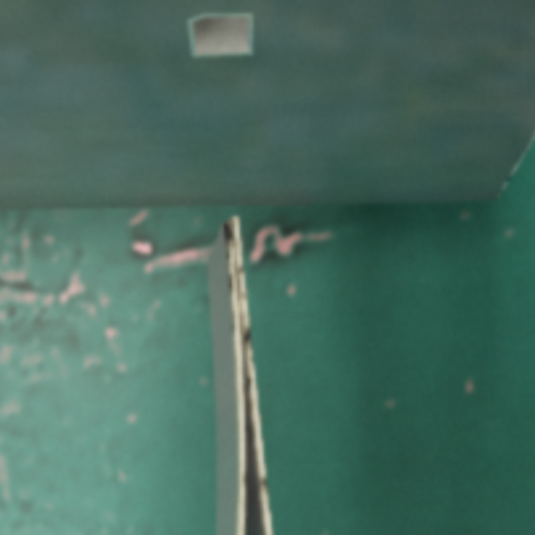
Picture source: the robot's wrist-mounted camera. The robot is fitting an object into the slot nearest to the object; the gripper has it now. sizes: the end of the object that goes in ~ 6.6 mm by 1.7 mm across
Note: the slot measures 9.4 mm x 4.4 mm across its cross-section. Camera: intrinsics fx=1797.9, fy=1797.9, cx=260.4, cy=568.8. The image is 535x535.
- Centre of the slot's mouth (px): (221, 35)
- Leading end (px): (223, 236)
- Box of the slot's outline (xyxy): [192, 16, 248, 54]
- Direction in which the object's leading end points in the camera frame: [-0.04, -0.92, 0.40]
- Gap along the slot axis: 16.6 mm
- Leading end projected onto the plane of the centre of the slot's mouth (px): (219, 29)
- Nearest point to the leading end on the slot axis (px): (225, 241)
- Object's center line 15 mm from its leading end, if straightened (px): (227, 425)
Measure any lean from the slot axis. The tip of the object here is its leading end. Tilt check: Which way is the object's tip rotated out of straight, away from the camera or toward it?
The tip is rotated 22° away from the camera.
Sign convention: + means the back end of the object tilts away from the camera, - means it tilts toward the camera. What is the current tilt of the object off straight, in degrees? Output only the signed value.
-22
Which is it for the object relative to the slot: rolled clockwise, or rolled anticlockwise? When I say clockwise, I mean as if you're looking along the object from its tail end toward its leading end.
Clockwise
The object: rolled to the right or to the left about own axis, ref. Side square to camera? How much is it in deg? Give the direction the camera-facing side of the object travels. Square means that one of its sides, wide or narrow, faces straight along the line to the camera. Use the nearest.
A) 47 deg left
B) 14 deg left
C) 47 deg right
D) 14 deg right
D
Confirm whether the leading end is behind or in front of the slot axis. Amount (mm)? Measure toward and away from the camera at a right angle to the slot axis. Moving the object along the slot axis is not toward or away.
1.6 mm in front
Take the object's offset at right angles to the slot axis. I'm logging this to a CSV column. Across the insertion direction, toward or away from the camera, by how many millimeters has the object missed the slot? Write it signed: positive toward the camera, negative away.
1.6
